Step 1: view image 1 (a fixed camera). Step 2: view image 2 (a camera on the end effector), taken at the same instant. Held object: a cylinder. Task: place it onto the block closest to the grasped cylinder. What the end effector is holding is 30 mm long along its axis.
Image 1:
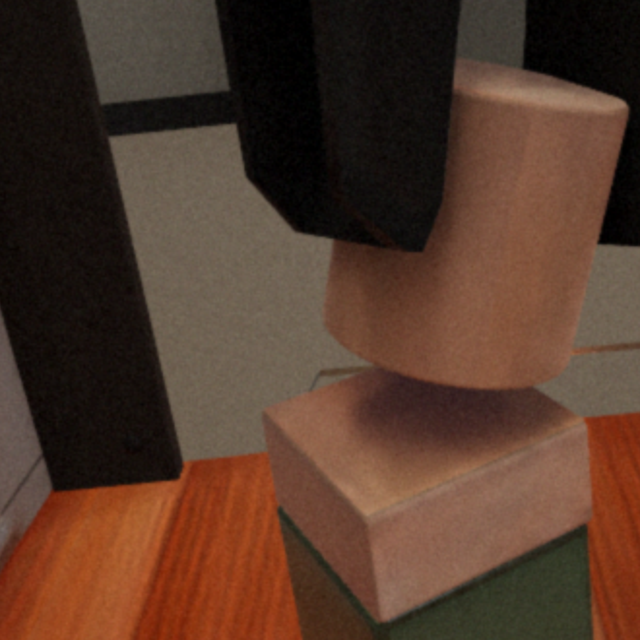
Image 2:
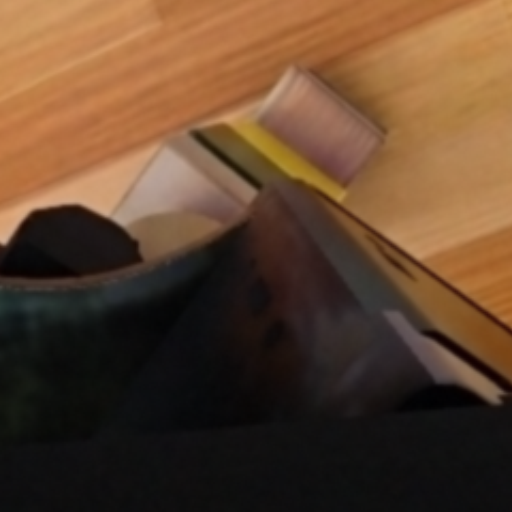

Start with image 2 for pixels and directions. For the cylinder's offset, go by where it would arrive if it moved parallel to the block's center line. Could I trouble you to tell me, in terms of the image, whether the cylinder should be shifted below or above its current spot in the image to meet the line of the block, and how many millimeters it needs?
Above, 4.1 mm
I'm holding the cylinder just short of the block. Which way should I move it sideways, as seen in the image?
Left.
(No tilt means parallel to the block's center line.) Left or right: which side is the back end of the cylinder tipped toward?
Right
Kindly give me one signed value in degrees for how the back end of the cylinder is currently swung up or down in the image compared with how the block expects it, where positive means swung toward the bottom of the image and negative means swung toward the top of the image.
+13°
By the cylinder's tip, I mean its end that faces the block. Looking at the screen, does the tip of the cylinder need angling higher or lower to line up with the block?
Lower
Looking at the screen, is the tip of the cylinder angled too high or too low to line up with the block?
Too high
